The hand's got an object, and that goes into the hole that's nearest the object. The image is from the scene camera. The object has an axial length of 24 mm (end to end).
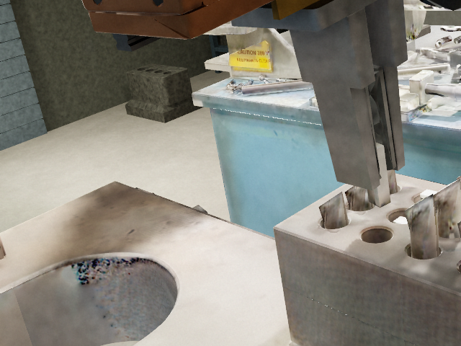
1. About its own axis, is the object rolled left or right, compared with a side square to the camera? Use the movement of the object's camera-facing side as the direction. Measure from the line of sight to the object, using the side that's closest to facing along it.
Right
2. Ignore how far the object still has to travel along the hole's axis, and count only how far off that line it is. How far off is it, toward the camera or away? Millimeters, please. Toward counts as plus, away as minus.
-2.0 mm
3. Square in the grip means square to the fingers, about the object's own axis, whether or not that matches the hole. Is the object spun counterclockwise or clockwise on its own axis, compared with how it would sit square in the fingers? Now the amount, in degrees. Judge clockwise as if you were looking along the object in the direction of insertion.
Can't tell exactly from this view: somewhere between 19° clockwise and 10° counterclockwise. I'd look again from closer, or from another side.
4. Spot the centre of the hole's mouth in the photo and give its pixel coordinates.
(376, 234)
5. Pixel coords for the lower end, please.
(379, 202)
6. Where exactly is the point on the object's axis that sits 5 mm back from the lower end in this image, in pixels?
(377, 191)
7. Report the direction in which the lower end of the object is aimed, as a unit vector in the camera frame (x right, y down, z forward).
[0.21, 0.86, 0.46]
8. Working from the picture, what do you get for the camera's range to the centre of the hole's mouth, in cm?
25.8 cm
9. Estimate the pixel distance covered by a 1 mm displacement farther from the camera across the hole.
1.3
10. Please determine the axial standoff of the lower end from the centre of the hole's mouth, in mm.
12.1
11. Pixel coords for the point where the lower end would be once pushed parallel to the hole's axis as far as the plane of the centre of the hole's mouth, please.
(381, 231)
